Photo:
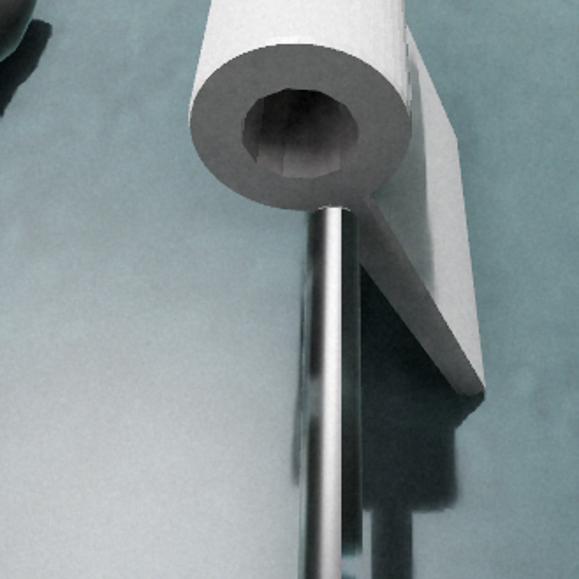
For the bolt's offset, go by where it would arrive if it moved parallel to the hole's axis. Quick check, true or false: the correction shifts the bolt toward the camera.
True
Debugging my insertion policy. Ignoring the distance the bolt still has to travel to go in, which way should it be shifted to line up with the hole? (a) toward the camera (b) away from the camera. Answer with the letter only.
a
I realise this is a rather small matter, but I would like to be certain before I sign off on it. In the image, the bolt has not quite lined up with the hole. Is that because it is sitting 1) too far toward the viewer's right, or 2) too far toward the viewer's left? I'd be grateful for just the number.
1
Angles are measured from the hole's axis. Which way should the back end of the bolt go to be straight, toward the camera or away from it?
Toward the camera, by 10°.
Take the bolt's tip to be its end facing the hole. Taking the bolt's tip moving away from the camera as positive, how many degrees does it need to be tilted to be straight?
10°
